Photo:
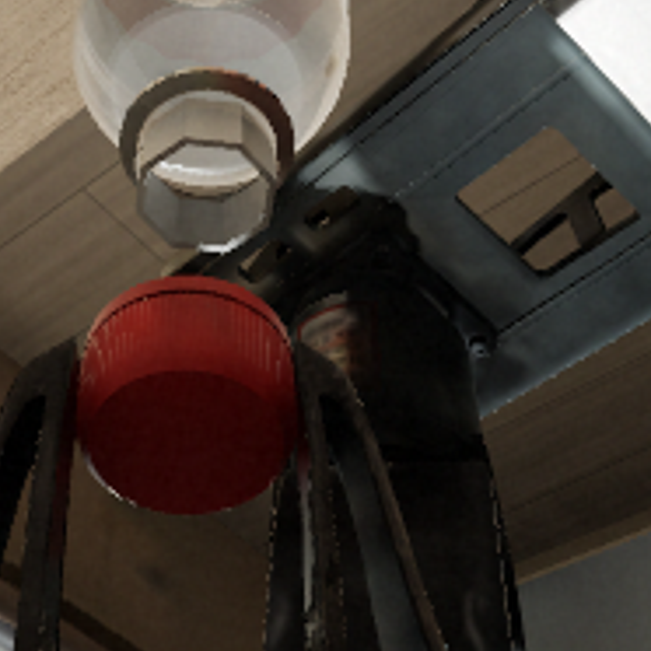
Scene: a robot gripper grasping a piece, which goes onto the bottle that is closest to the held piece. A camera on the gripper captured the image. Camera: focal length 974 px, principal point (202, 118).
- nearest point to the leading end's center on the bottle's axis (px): (200, 331)
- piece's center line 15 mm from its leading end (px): (186, 434)
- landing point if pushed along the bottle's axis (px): (194, 223)
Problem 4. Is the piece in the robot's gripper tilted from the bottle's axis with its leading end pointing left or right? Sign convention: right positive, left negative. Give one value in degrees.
-1
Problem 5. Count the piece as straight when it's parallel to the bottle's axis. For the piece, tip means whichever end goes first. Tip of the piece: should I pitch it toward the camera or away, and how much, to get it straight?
Toward, 4°
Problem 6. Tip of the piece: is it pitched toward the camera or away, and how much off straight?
Away, 4°
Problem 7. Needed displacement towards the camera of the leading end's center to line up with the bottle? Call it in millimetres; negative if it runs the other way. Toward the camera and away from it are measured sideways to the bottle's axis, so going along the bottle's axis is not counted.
+5.8
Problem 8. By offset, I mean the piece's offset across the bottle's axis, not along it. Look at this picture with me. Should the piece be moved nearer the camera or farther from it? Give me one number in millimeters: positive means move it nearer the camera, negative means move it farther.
+5.8 mm
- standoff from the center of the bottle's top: 33.1 mm
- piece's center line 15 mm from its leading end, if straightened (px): (184, 440)
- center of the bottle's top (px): (205, 197)
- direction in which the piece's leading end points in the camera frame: [0.01, -0.45, 0.89]
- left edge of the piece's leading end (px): (84, 356)
